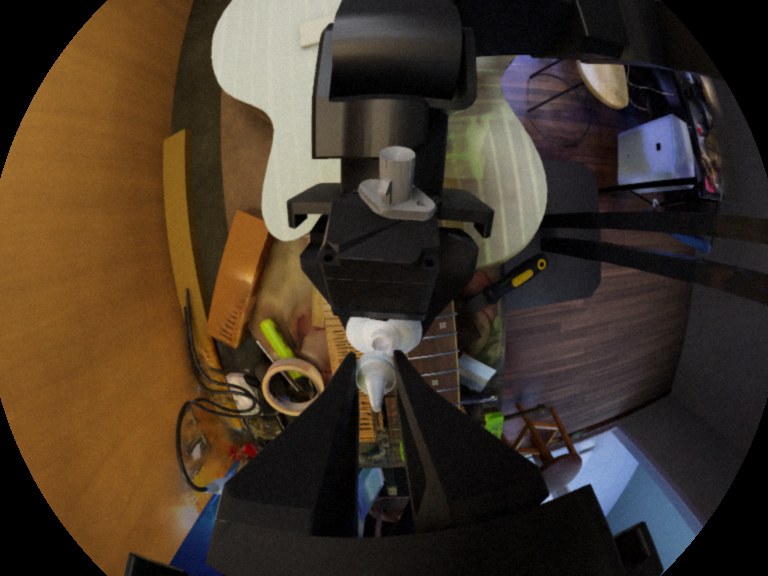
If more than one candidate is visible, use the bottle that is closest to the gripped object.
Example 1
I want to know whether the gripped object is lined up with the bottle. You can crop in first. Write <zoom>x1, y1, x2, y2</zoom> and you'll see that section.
<zoom>290, 290, 450, 450</zoom>
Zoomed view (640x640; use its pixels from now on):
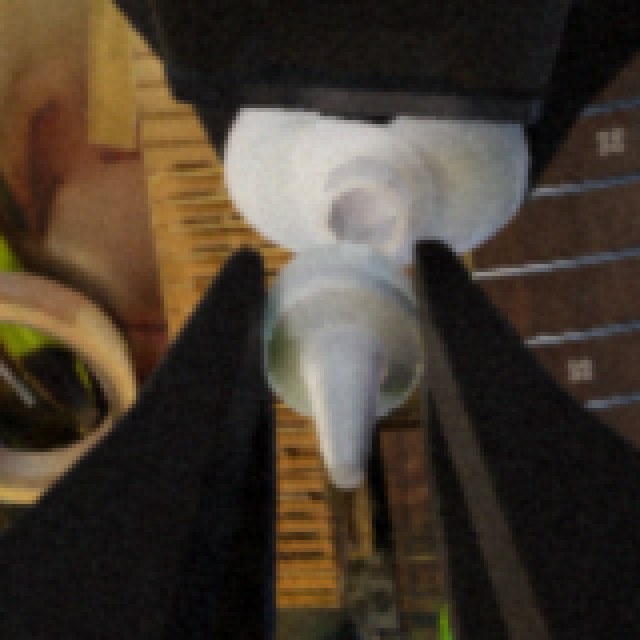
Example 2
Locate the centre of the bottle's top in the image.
(362, 219)
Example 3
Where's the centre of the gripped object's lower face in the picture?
(342, 315)
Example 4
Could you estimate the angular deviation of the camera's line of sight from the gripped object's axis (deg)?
20
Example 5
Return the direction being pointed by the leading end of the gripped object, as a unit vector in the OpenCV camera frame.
[-0.04, -0.06, 1.00]
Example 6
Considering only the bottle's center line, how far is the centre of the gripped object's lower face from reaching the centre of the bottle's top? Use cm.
3.04 cm
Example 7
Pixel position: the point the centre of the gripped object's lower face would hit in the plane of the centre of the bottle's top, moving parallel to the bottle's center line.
(360, 204)
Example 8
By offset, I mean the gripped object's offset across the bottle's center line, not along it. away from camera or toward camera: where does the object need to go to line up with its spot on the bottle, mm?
away from camera, 2.2 mm
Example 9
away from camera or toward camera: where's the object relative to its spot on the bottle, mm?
toward camera, 2.2 mm
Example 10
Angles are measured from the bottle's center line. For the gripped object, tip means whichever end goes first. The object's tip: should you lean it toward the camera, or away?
toward
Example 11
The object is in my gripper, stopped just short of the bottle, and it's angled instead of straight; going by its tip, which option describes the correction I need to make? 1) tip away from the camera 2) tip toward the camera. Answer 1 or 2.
2
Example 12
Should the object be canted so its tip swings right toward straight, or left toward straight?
Right
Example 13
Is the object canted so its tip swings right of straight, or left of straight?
Left
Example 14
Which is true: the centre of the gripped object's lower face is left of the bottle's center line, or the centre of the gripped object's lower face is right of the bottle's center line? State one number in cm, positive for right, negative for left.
-0.07
